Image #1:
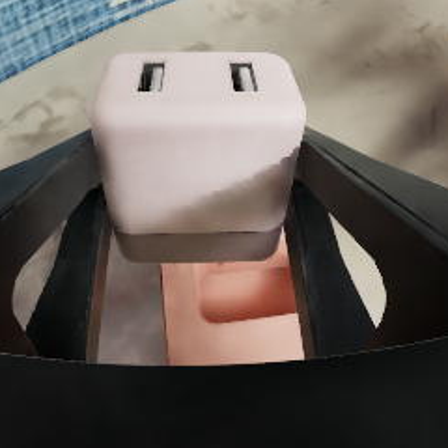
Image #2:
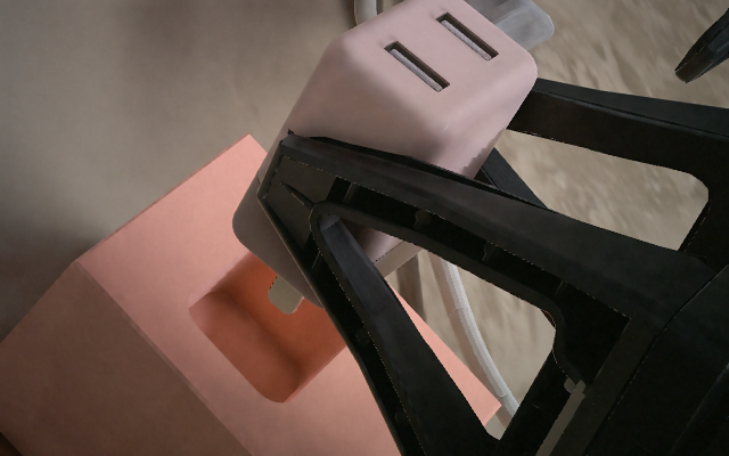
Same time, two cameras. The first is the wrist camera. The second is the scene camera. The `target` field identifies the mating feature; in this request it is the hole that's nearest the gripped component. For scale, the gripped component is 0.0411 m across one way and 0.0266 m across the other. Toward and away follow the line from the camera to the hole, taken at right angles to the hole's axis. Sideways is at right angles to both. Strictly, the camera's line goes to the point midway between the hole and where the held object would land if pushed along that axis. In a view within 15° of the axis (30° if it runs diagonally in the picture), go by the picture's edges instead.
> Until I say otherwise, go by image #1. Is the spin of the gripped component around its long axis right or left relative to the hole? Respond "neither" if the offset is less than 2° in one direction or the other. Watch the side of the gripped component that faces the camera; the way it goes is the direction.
Left

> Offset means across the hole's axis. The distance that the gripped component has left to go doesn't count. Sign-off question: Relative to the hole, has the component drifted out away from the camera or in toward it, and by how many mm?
In toward the camera, 5.0 mm

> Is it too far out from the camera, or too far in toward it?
Too far in toward the camera, 5.0 mm.

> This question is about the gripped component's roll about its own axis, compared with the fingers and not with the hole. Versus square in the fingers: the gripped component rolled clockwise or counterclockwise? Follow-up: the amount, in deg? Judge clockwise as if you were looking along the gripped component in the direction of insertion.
Counterclockwise, 0.6°

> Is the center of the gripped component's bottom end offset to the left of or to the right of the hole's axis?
Left

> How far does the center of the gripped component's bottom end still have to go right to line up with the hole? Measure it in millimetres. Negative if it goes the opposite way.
19.6

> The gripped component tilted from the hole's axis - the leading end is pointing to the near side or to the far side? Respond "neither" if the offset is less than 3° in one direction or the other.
Near side

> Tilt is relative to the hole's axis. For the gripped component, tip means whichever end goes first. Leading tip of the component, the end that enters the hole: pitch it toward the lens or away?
Away

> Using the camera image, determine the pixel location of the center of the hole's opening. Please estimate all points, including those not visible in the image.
(257, 279)

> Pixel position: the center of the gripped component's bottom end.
(198, 260)

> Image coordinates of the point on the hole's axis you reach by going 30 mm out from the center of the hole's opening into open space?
(267, 243)

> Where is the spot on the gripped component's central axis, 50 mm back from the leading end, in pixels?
(197, 123)

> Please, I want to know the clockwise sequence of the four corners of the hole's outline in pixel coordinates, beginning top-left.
(192, 249), (306, 236), (324, 308), (200, 325)

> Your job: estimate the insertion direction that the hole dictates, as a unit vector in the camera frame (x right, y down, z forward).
[-0.05, 0.60, 0.80]

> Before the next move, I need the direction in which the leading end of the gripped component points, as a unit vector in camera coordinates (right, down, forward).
[-0.06, 0.75, 0.65]

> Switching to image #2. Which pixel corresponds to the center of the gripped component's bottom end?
(296, 294)

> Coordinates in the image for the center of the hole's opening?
(283, 309)

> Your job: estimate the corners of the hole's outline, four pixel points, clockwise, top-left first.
(177, 305), (288, 213), (380, 312), (277, 413)

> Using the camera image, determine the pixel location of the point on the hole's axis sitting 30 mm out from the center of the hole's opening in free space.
(365, 230)

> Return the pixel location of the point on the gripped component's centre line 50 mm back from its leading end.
(412, 100)

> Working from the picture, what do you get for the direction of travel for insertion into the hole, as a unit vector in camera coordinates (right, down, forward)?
[-0.56, 0.54, 0.63]

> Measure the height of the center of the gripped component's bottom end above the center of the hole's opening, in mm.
23.6 mm

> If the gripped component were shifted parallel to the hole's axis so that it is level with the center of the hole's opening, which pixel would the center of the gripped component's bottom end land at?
(232, 356)

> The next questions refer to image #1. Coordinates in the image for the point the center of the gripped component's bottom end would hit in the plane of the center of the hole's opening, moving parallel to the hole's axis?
(200, 286)
